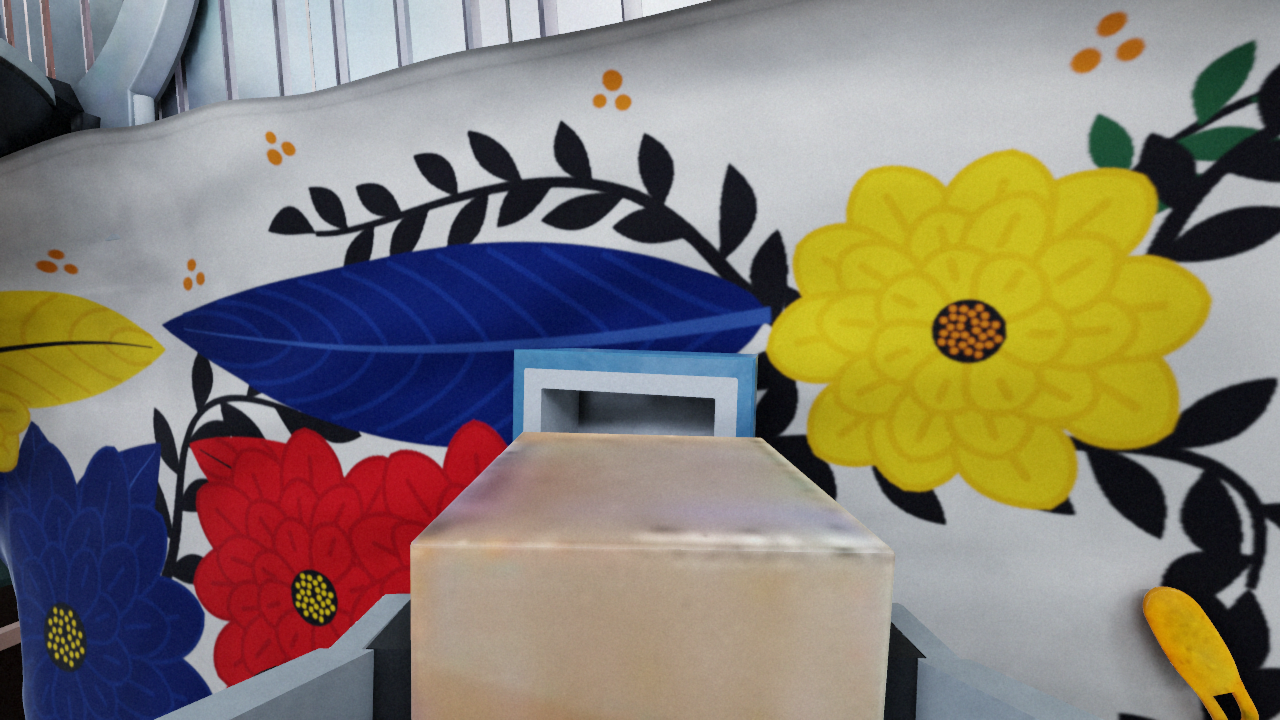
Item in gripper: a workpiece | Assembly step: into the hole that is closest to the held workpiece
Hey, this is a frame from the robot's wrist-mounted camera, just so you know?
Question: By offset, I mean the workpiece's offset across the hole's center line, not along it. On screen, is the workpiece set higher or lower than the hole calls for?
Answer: lower
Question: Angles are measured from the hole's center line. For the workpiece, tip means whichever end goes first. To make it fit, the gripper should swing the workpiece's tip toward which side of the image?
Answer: Right
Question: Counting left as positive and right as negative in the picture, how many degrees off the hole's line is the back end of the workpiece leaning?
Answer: -16.4°
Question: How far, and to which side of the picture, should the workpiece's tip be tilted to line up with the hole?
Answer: 16.4° to the right
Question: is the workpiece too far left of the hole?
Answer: no
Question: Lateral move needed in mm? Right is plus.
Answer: -15.6 mm
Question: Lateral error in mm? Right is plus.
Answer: 15.6 mm
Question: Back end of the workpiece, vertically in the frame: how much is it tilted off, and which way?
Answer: 2.3°, down
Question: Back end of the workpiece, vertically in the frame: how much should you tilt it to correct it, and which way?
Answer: 2.3°, up
